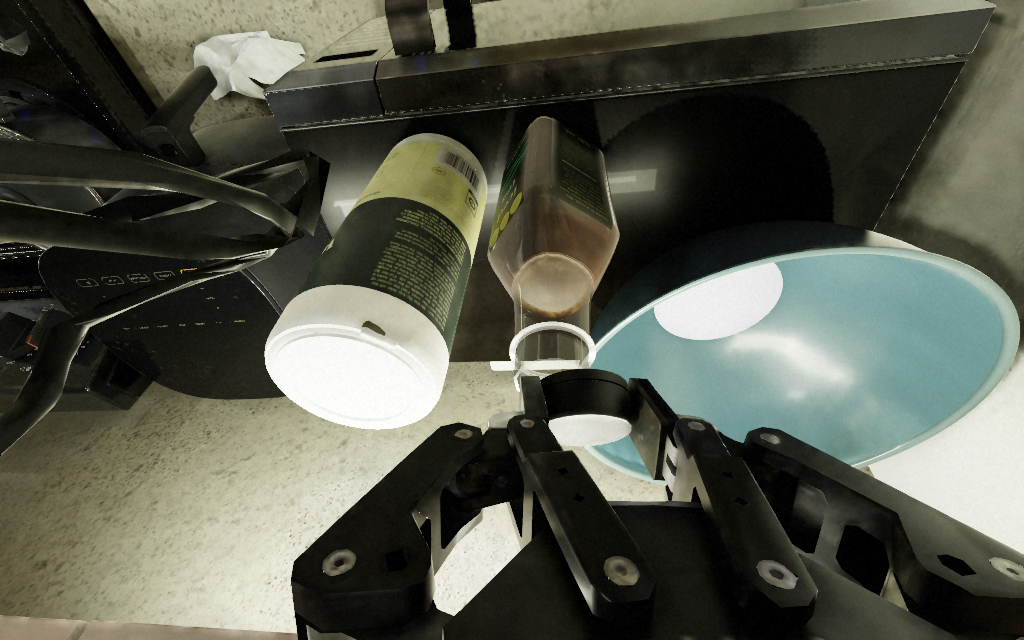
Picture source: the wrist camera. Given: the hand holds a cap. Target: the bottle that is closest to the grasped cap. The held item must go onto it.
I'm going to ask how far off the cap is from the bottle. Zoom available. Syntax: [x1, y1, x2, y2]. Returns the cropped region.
[460, 260, 690, 490]
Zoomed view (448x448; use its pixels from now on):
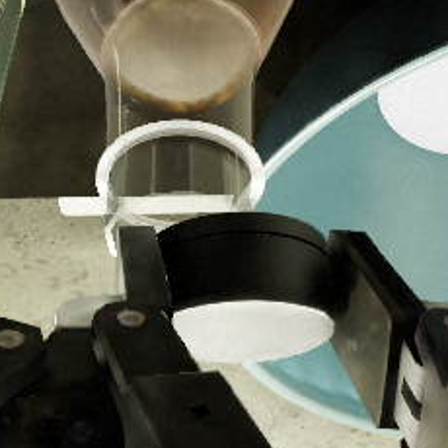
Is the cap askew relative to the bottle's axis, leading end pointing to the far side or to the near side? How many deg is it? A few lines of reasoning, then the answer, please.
Leading end at [233, 251]
10 mm back along its center line: [237, 296]
If it were straight, that would be at [235, 292]
The difference has a component of 5.3 px to the far side
At about 2.77 px/mm, that's 5.3 / 2.77 = 1.9 mm
Its rear end leans asin(1.9 / 10) = 11° that way, so its leading end points to the near side
Final answer: 11° to the near side
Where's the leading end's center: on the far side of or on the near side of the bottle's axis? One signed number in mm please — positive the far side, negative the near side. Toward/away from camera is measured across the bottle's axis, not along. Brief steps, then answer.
Leading end at [233, 251], bottle at [178, 238]
Gap along the axis ≈ 5.8 mm
Pushed straight on, it lands at [232, 229]
Its miss has a component of 8.6 px to the near side
Scale that way ≈ 2.82 px/mm
Offset = 8.6 / 2.82 = 3.0 mm
Final answer: -3.0
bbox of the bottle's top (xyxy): [104, 190, 253, 281]
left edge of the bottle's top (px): [104, 239]
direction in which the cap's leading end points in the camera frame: [0.00, -0.82, 0.57]
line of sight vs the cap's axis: 65°
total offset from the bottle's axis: 12.0 mm
